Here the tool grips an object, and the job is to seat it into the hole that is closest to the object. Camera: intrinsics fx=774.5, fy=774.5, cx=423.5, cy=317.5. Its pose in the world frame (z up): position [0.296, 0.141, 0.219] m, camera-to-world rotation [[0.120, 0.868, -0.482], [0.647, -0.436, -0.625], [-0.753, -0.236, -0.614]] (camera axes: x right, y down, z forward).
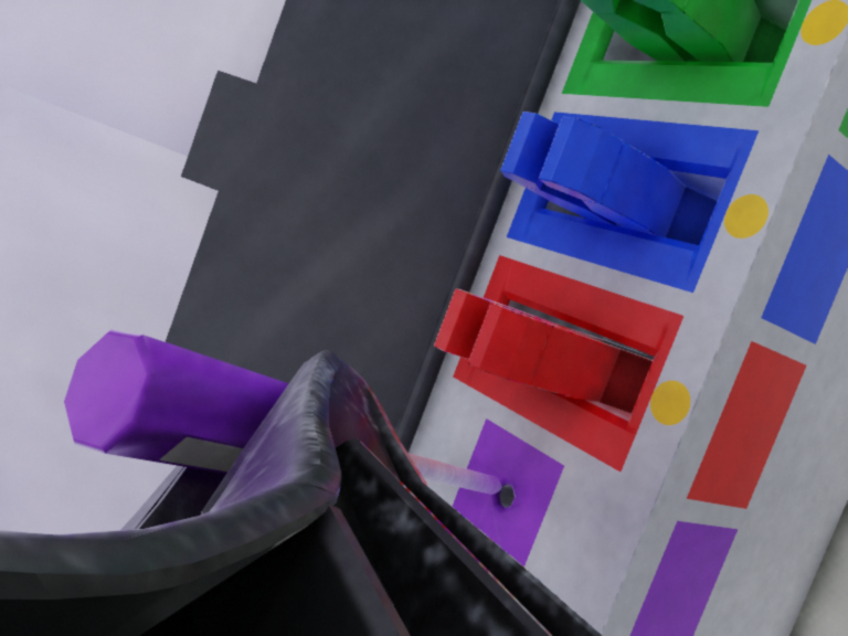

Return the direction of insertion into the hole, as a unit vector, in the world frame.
[0.00, 0.00, -1.00]

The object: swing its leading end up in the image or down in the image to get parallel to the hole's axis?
up

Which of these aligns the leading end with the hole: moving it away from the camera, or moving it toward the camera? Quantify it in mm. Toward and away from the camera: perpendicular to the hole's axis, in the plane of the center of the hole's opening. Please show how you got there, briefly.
Leading end at [497, 486], hole at [501, 495]
Gap along the axis ≈ 3.9 mm
Pushed straight in, it lands at [507, 488]
Its miss has a component of 4.8 px toward the camera
Scale that way ≈ 2.55 px/mm
Offset = 4.8 / 2.55 = 1.9 mm
So: away, 1.9 mm

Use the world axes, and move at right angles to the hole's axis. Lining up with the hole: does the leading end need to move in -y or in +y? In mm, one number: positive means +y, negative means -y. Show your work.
Move down in the image ≈ 2.2 mm, along [0.92, -0.39, 0.00]
Move away from the camera ≈ 1.9 mm, along [-0.39, -0.92, 0.00]
y: 2.2 × -0.39 + 1.9 × -0.92 = -2.6 mm
So: -2.6

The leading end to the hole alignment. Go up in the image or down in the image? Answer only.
down

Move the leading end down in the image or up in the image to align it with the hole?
down

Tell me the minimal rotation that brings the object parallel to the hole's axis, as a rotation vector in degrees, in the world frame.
[19, -5, 0]

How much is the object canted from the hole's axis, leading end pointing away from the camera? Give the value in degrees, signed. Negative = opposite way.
19

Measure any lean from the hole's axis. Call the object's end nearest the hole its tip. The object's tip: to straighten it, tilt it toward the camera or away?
Toward, by 19°.
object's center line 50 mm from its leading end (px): [407, 464]
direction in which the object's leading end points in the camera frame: [0.49, 0.28, 0.82]
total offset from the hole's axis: 2.9 mm
